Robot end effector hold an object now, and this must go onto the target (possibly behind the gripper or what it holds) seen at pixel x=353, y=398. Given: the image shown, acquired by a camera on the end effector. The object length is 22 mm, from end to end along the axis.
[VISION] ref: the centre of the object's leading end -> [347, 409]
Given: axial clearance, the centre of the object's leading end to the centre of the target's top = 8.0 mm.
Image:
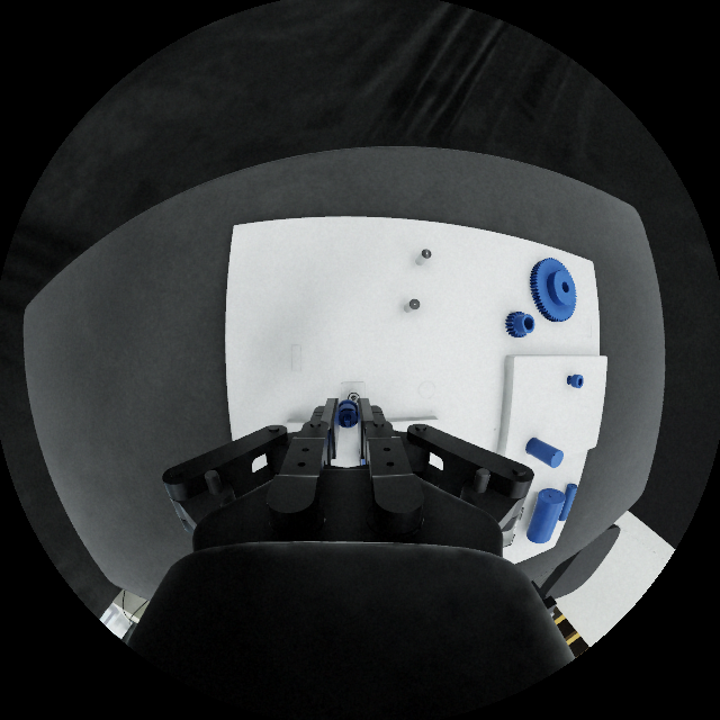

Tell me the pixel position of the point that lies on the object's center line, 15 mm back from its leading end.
[347, 418]

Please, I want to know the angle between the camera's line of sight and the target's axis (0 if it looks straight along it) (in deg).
12°

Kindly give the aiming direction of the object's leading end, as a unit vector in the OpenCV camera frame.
[-0.03, -0.17, 0.98]

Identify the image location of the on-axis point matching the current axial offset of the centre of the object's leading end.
[354, 400]

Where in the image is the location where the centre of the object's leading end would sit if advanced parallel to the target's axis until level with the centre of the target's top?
[347, 406]

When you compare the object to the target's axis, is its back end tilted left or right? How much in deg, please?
Left, 1°

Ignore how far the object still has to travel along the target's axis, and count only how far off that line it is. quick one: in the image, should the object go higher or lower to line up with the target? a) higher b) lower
a

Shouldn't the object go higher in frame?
Yes

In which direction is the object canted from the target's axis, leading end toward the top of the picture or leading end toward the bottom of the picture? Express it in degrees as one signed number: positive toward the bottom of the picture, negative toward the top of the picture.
-7

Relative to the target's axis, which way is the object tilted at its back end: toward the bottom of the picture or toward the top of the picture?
Down
